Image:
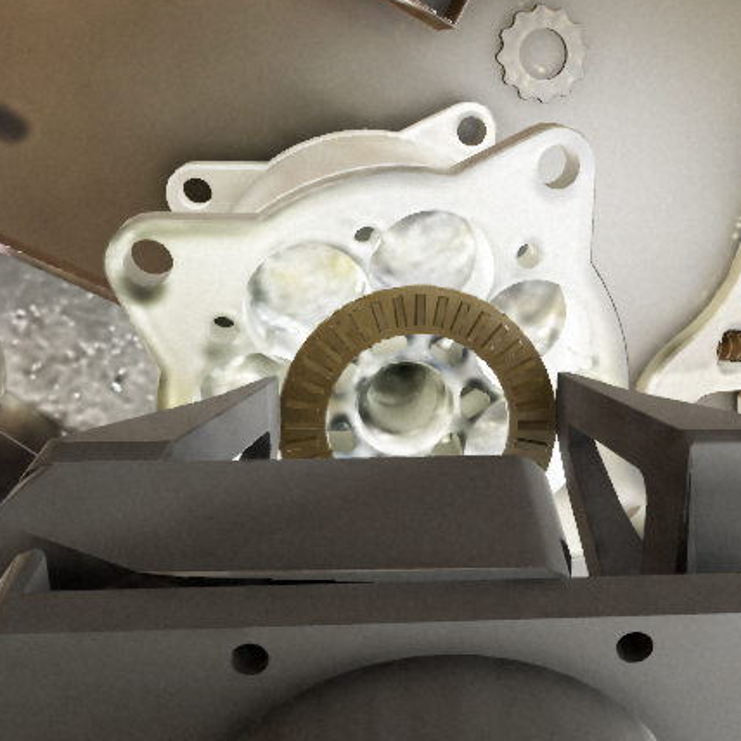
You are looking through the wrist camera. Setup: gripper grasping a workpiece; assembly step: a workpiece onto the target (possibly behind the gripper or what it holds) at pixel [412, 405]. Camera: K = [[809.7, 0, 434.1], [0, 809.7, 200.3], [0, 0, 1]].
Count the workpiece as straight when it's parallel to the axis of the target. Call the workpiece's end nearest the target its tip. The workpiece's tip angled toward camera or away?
away

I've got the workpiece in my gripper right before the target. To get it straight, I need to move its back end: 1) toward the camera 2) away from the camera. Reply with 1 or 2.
2

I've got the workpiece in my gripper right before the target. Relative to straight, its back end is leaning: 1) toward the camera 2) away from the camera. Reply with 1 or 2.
1

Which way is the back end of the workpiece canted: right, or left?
It's canted left.

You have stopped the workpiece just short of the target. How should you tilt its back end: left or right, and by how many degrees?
Right, 5.8°
